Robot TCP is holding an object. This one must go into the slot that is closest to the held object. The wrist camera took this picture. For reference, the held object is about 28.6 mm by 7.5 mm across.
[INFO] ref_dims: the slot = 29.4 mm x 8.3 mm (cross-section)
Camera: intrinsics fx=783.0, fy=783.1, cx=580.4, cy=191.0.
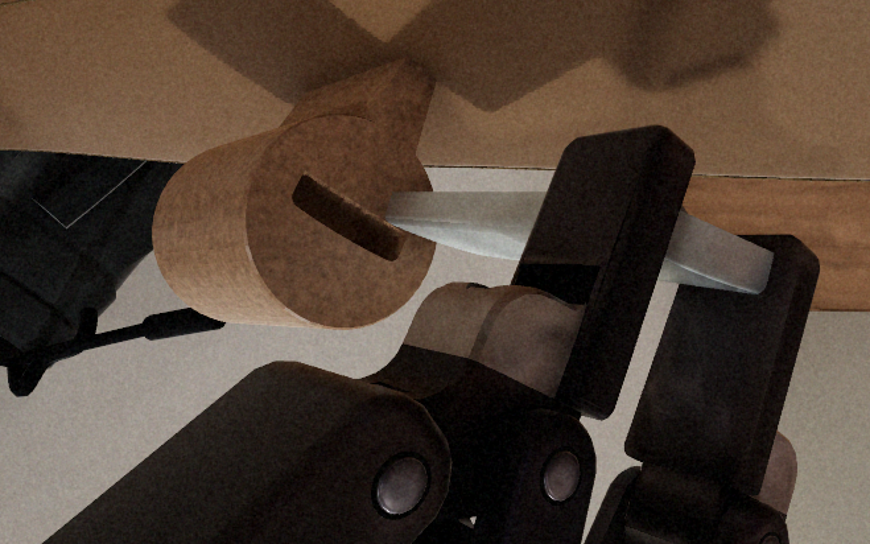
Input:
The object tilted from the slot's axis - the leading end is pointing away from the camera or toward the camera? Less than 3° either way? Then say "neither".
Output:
Away
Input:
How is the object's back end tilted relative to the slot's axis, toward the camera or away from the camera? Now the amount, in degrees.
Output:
Toward, 13°
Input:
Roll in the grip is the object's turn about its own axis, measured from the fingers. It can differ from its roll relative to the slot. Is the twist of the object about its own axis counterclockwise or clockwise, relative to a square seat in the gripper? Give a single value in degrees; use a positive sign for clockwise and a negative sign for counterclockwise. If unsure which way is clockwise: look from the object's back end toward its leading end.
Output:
-10
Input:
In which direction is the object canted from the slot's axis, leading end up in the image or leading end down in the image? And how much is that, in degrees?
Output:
Up, 4°
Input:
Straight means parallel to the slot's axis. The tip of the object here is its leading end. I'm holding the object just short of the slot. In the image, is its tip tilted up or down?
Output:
Up
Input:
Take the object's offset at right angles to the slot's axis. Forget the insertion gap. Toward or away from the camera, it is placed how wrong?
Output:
Too far away from the camera
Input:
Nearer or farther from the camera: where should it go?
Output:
nearer
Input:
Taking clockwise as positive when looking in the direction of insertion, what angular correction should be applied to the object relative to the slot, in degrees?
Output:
10°
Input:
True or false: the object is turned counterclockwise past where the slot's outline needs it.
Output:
True
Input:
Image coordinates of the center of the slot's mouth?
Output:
(351, 220)
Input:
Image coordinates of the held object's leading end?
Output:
(441, 227)
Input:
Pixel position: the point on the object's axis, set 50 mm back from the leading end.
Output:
(555, 236)
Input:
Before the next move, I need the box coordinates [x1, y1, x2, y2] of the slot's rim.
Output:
[292, 170, 406, 259]
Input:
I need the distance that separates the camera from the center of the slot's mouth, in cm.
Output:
18.3 cm
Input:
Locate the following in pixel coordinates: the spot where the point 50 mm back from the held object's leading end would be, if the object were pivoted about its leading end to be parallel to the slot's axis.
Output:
(597, 212)
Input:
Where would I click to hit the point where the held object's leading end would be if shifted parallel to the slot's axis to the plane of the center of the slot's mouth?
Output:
(426, 228)
